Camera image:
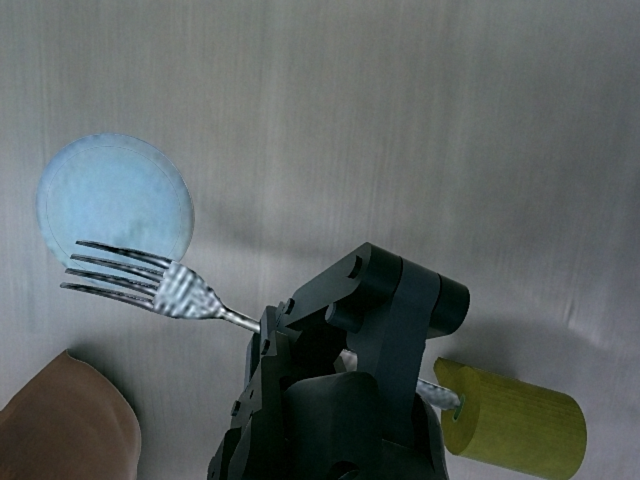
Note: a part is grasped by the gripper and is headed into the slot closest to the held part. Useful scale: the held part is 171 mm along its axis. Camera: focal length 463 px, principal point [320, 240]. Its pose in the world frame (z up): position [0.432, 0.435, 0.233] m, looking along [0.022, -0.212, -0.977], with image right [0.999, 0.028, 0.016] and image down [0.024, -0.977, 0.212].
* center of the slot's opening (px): [459, 408]
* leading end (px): [458, 404]
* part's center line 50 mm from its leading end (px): [359, 366]
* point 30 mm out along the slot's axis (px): [397, 391]
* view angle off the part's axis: 58°
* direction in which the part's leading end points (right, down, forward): [0.90, 0.40, 0.18]
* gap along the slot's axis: 2.3 mm
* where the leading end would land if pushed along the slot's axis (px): [463, 406]
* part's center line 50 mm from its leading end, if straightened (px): [352, 375]
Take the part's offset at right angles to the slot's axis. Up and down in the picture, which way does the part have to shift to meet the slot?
Down
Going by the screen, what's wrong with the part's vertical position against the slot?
It's high
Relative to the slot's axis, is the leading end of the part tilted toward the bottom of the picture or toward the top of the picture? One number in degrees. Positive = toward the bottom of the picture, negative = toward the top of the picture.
+5
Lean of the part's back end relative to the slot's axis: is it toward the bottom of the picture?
no
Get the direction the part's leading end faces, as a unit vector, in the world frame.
[0.91, -0.40, -0.07]
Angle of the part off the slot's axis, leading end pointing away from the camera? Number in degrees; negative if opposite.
+7
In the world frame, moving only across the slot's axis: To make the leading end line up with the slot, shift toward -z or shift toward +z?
-z
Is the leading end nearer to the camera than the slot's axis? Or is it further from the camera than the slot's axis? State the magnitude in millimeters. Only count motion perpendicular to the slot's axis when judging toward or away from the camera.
nearer, 3.5 mm
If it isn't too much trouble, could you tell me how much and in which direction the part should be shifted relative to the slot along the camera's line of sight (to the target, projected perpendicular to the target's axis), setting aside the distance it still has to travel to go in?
3.5 mm away from the camera
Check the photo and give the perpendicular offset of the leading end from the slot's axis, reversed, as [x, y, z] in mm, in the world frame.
[-0.8, -2.9, -2.5]
